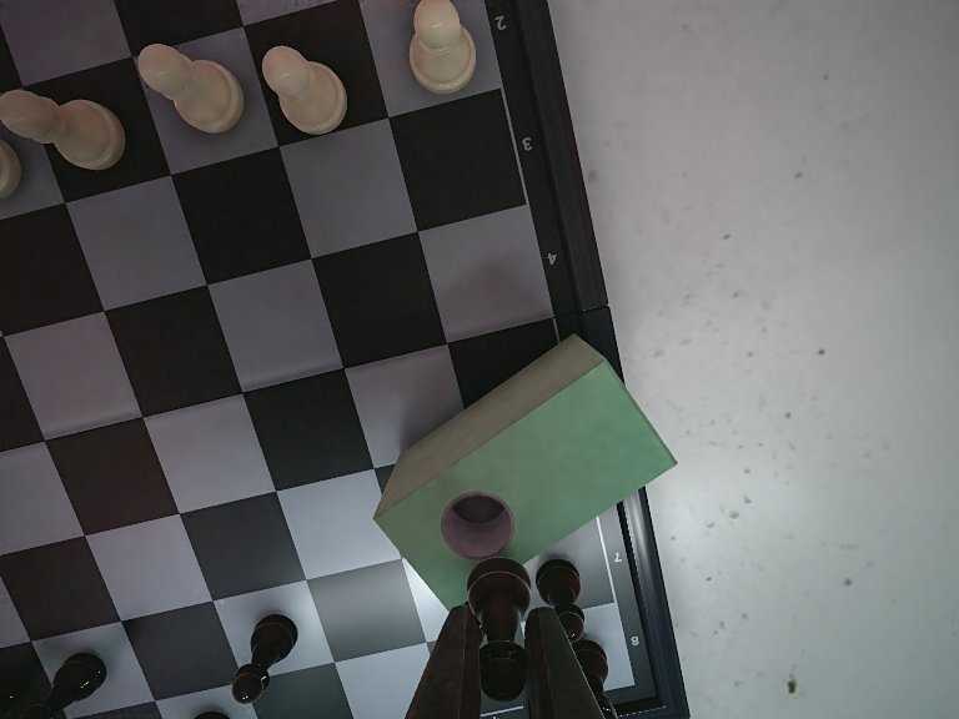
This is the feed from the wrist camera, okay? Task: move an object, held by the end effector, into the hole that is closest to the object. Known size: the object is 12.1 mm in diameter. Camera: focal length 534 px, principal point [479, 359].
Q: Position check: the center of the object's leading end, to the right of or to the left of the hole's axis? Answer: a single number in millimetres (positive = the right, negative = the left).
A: 3.8
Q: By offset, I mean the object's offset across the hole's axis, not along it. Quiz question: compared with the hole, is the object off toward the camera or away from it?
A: Away from it
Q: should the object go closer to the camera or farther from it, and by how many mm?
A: closer to the camera, 8.3 mm
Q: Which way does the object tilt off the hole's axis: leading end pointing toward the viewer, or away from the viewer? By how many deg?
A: Toward, 12°
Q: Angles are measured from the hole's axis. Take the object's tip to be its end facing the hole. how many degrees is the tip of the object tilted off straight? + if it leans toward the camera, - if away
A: +12°
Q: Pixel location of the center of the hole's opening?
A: [477, 526]
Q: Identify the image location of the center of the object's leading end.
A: [498, 580]
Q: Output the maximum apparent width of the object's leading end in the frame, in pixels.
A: 64 px
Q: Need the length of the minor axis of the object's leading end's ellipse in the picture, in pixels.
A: 48 px
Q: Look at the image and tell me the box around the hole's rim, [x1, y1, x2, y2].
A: [444, 494, 511, 556]
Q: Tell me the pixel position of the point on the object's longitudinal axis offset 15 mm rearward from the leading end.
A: [501, 650]
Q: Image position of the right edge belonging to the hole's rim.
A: [511, 525]
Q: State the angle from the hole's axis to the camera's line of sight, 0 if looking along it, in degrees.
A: 28°
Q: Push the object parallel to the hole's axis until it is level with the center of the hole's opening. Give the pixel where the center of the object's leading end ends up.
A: [497, 564]
